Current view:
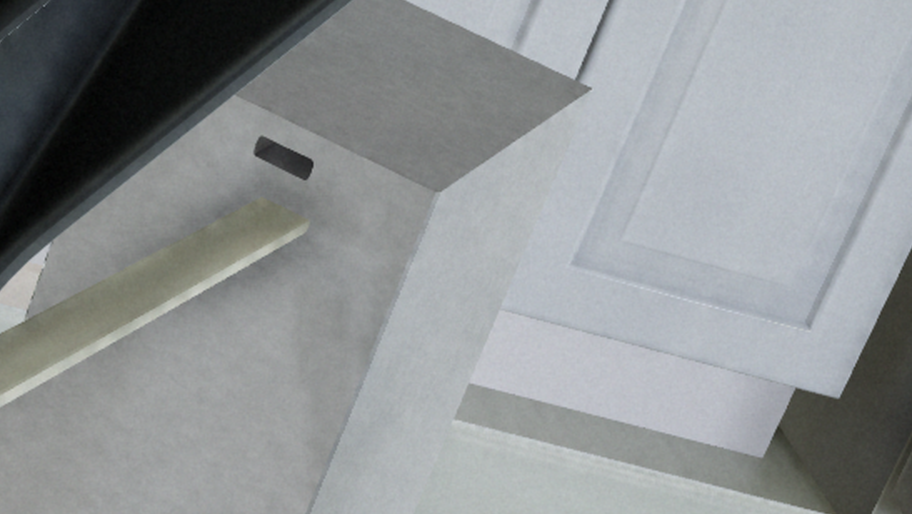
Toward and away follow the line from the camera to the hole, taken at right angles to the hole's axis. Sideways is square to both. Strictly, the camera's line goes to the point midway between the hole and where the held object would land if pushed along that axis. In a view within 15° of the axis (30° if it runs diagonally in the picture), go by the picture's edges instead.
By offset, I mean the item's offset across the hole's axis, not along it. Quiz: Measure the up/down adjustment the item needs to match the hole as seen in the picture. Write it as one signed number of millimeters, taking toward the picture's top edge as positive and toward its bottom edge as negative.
+4.2 mm
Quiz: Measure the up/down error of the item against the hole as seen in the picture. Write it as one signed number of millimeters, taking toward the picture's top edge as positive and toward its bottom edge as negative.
-4.2 mm
